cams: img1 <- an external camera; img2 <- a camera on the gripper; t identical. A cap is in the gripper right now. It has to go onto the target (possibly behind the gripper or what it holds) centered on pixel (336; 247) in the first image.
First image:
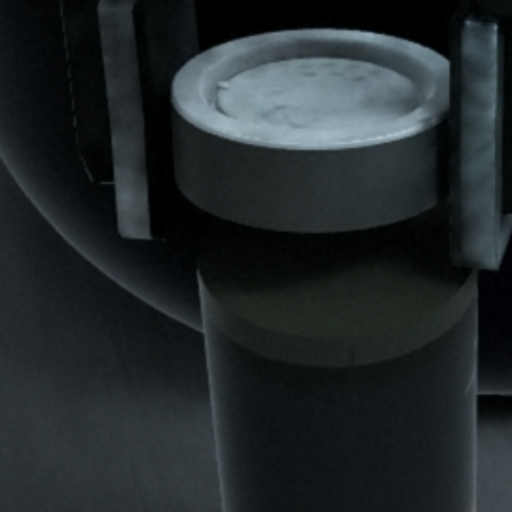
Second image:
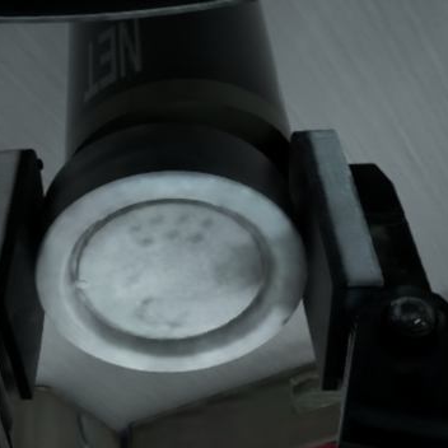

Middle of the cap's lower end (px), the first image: x=318, y=168
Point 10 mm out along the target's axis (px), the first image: x=333, y=190
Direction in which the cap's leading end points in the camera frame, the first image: [0.00, 0.84, 0.55]
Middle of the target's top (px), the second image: x=181, y=189
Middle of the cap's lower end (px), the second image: x=167, y=228
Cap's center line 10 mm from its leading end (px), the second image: x=169, y=271
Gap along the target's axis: 11.2 mm
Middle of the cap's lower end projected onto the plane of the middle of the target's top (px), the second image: x=163, y=178
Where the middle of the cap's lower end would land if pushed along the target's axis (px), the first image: x=322, y=232
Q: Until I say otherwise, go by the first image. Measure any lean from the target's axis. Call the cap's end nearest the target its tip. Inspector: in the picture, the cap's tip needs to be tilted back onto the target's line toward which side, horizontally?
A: Right
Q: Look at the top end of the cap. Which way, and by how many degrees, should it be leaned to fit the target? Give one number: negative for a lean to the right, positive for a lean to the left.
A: +3°
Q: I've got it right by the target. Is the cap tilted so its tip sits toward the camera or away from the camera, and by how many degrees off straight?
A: Tip toward the camera, 10°
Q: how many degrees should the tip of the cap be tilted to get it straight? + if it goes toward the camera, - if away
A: -10°
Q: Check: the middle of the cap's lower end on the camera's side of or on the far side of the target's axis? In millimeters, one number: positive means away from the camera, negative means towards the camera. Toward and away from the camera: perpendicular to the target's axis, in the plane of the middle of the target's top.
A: 4.0
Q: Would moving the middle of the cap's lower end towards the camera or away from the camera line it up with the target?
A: Towards
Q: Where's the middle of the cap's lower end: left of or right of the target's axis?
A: Left
